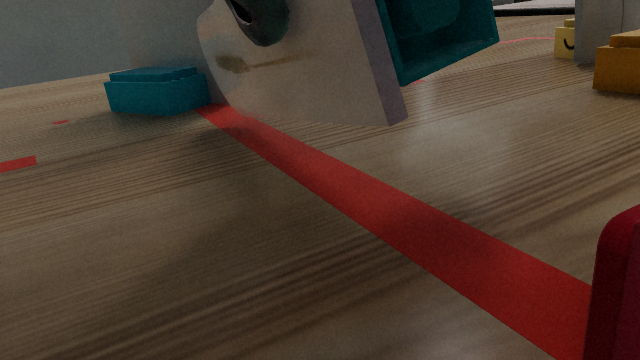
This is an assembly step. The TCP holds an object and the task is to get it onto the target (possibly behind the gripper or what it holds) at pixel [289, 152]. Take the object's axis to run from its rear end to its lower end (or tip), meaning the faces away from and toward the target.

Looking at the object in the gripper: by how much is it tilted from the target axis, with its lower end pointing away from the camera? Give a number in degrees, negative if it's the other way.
-3.4
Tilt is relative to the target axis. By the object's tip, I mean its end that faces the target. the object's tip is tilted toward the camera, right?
yes
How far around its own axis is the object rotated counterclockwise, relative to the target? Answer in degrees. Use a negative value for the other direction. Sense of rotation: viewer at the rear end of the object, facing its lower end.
-0.1
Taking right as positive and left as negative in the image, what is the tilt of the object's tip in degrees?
12.7°
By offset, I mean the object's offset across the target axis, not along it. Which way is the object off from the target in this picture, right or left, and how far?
Right, 0.9 mm
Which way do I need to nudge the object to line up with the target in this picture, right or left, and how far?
Left, 0.9 mm
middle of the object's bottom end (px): (286, 118)
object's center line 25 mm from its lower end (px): (262, 53)
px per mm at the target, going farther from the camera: 0.8
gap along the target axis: 13.4 mm
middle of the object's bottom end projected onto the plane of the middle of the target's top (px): (291, 152)
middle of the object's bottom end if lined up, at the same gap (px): (284, 119)
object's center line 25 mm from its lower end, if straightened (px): (277, 50)
